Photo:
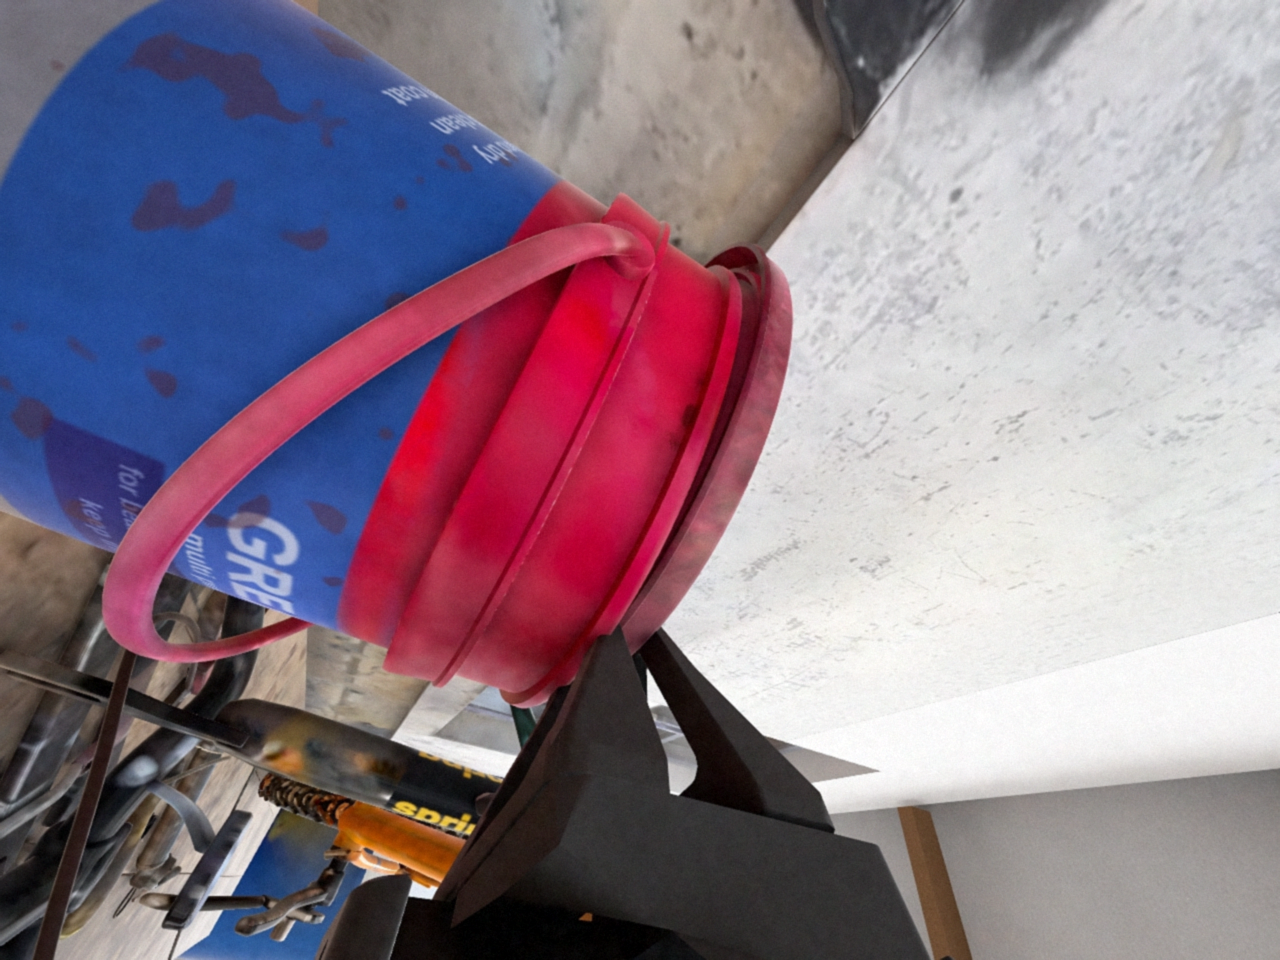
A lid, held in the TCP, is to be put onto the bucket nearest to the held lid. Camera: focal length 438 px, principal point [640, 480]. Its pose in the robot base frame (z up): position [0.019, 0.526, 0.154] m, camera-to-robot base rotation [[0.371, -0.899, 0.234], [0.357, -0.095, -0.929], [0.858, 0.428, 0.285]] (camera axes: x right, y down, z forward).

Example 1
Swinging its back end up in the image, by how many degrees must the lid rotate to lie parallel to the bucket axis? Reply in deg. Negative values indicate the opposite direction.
-1

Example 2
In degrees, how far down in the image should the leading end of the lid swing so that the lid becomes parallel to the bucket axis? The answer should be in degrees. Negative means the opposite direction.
-1

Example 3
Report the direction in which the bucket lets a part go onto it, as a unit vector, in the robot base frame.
[0.00, 0.00, -1.00]

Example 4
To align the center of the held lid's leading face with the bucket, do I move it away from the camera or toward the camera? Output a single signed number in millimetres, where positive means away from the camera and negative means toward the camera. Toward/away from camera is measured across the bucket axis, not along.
-12.6

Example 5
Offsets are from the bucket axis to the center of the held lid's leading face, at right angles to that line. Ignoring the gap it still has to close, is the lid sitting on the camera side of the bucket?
No

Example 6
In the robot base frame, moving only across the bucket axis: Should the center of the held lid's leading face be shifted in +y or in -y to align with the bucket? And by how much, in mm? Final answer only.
+y, 8.4 mm

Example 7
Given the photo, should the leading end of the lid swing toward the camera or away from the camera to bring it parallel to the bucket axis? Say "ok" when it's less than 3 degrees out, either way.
ok

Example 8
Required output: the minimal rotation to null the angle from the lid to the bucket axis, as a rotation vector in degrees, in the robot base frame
[0, -1, 0]

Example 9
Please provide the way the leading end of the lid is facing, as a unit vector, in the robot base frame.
[-0.02, 0.01, -1.00]
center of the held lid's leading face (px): [620, 450]
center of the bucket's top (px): [604, 477]
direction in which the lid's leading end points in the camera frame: [-0.86, -0.41, -0.30]
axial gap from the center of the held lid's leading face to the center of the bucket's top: 3.5 mm
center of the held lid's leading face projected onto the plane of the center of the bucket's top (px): [614, 447]
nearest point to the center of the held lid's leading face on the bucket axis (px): [611, 481]
